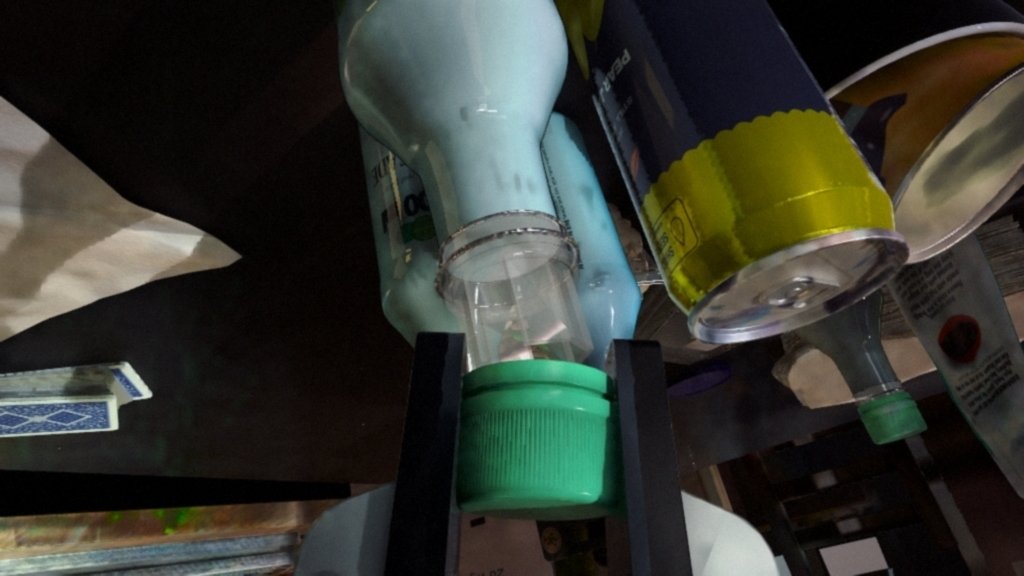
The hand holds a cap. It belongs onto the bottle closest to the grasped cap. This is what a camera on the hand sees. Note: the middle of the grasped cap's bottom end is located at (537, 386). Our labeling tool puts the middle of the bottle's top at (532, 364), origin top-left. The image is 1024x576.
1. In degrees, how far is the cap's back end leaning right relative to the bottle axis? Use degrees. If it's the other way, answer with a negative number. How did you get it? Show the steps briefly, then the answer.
Leading end at (537, 386)
10 mm back along its center line: (536, 448)
If it were straight, that would be at (552, 447)
The difference has a component of 16.0 px left
At about 6.52 px/mm, that's 16.0 / 6.52 = 2.5 mm
Its back end leans asin(2.5 / 10) = 14° that way, so its leading end points right
Answer: -14
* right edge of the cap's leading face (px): (615, 385)
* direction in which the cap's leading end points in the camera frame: [0.03, -0.89, 0.46]
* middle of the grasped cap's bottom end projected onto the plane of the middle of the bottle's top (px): (531, 364)
